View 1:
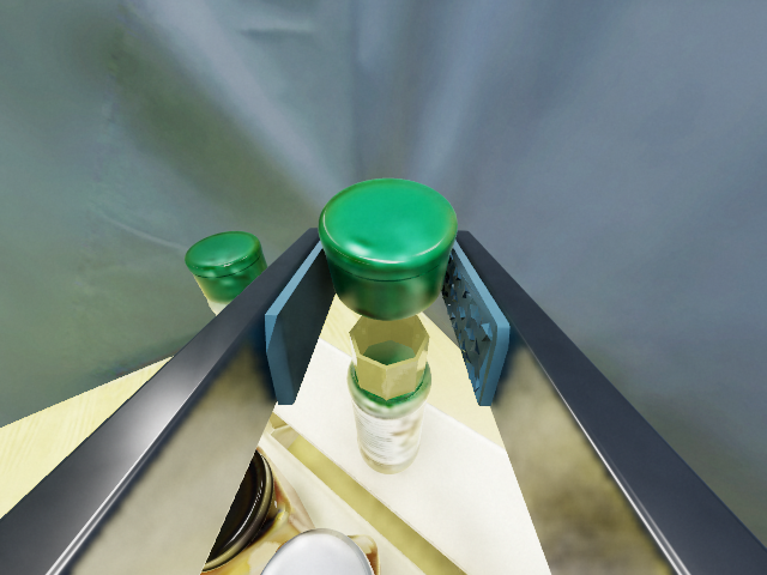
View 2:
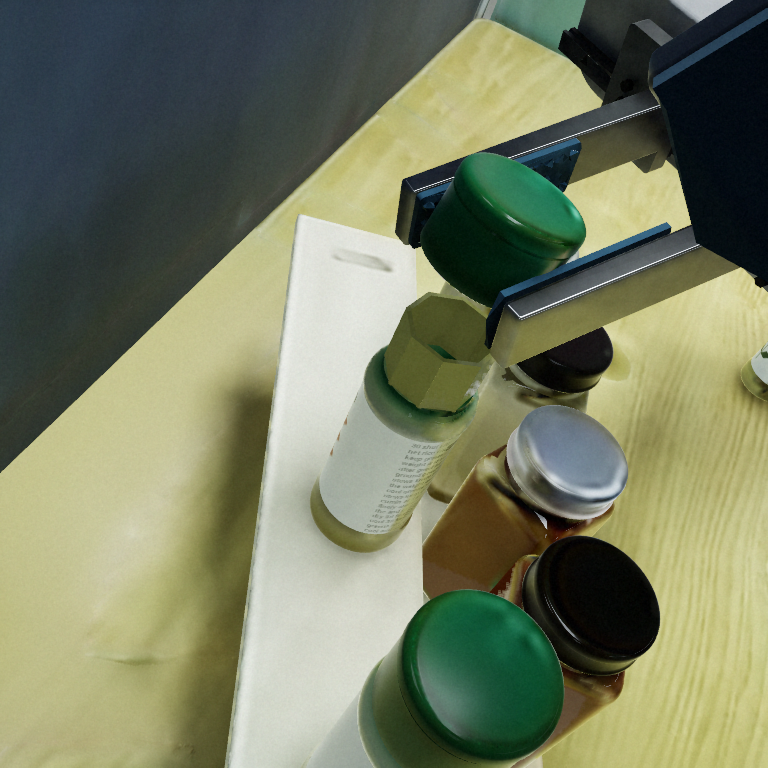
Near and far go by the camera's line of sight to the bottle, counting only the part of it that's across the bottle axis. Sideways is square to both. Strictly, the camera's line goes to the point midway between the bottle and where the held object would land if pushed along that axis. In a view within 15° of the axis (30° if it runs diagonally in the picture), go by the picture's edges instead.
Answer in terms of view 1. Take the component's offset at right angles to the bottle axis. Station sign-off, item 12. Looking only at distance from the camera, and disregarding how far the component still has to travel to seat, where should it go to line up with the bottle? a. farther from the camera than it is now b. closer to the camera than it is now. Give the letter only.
b
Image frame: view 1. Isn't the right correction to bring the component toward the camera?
Yes
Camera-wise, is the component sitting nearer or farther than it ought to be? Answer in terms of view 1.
farther
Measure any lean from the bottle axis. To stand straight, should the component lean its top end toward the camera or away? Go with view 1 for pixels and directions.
away
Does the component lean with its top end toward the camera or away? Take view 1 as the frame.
toward
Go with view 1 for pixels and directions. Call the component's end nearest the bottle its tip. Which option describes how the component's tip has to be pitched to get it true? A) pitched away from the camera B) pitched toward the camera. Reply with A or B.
B
